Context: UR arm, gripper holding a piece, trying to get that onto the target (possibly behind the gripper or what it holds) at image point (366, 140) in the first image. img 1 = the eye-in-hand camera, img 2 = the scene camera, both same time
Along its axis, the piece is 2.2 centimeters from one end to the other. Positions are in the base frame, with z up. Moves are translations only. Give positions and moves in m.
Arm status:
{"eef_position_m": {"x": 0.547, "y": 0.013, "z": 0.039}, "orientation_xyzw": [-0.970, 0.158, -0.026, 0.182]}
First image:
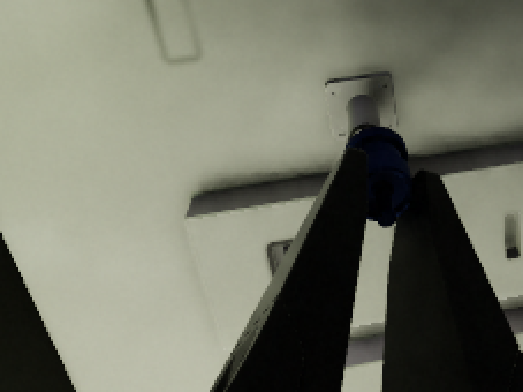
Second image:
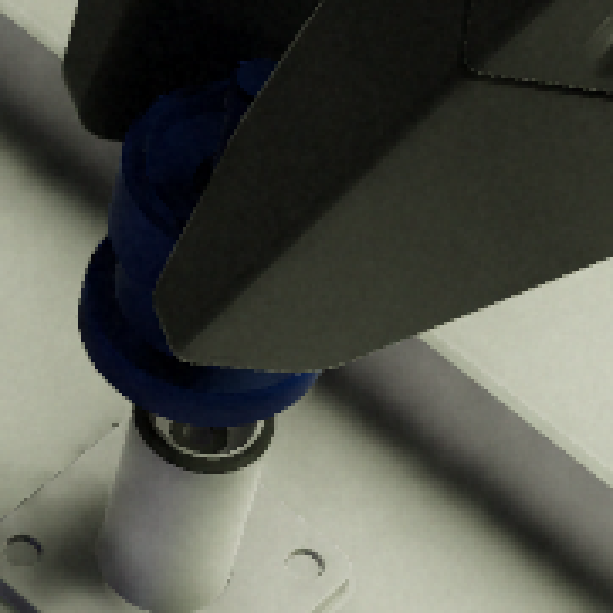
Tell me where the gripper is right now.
{"x": 0.547, "y": 0.013, "z": 0.039}
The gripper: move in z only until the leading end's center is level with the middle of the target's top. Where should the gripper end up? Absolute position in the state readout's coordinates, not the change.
{"x": 0.547, "y": 0.013, "z": 0.033}
